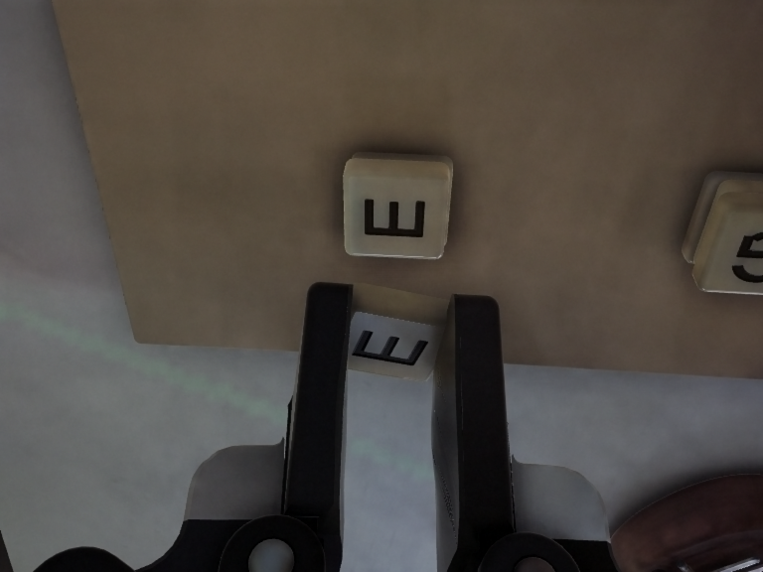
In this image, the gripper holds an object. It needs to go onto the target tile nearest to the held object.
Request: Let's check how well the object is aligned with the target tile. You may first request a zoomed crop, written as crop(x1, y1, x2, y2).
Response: crop(190, 60, 550, 420)
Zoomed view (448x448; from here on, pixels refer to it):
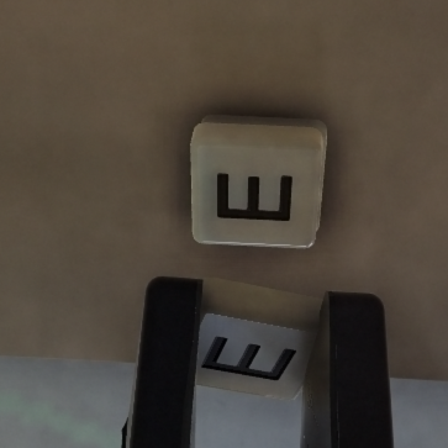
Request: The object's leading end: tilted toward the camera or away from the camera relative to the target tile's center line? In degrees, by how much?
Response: toward, 14°
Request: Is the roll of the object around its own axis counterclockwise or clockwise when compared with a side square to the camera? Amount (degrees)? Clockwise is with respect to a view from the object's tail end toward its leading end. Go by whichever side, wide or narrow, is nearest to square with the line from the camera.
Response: clockwise, 16°
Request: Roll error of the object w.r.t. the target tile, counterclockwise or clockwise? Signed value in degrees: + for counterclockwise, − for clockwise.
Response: -16
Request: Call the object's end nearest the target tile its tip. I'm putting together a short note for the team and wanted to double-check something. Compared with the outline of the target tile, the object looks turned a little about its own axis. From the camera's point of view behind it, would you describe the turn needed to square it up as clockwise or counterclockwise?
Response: Counterclockwise
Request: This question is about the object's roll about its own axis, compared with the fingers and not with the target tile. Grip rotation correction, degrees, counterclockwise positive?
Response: +12°
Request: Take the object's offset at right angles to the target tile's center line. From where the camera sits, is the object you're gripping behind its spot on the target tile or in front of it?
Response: Behind
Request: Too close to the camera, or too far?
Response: Too far.
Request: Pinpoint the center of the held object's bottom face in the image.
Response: (251, 328)
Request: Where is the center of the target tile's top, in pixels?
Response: (254, 197)
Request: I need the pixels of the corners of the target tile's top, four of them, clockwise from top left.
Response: (188, 137), (324, 143), (315, 252), (191, 246)
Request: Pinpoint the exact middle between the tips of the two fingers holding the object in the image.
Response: (261, 327)
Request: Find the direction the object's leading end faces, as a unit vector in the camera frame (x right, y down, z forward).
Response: [0.03, -0.79, 0.61]
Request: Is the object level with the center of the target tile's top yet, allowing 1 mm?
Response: no
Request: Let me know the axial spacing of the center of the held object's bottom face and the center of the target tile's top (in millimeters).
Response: 20.7 mm
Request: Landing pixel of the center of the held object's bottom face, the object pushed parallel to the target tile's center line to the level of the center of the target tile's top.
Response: (258, 239)
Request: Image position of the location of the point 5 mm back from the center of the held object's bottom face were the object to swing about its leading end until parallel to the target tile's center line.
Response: (249, 352)
